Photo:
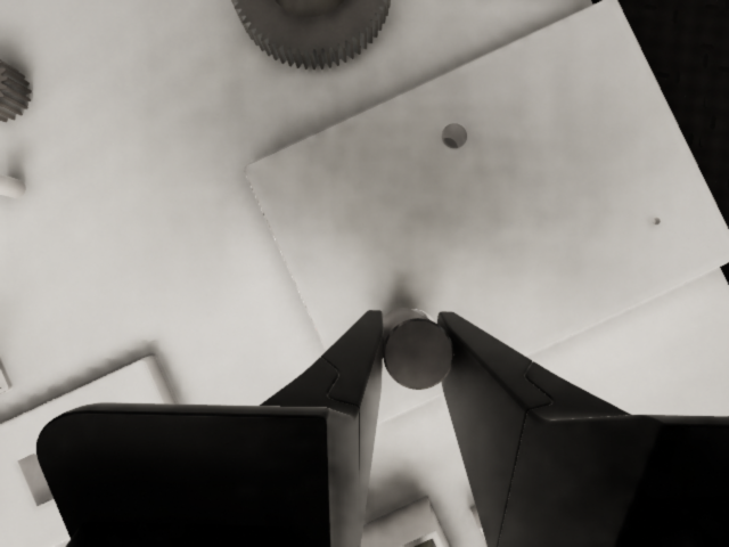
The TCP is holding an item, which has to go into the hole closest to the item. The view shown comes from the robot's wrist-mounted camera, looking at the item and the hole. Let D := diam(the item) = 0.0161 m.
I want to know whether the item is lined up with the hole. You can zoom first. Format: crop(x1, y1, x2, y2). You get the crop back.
crop(350, 290, 470, 410)
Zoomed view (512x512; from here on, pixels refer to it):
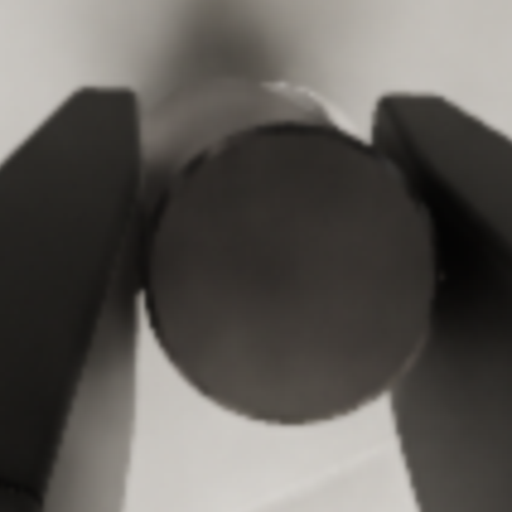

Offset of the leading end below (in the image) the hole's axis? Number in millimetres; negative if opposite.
-1.2

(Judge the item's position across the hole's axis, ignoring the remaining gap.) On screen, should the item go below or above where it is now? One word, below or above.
below

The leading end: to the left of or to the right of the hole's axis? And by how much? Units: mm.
left, 4.2 mm

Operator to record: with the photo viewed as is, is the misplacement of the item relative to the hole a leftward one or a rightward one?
Leftward

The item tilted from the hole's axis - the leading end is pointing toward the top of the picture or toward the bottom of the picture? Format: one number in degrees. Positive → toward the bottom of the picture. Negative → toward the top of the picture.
0.9

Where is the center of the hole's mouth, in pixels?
(270, 183)

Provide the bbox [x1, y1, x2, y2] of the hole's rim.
[171, 85, 369, 282]

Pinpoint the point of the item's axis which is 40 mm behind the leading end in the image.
(274, 248)

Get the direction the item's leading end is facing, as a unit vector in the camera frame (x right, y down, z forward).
[0.02, 0.04, 1.00]

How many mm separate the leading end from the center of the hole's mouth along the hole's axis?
Hard to tell from nearly end-on: roughly 0 to 11 mm. A look from the side would settle it.

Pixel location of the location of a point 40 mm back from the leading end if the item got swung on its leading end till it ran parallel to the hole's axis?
(283, 259)

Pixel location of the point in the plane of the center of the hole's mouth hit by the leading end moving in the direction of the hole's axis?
(220, 169)
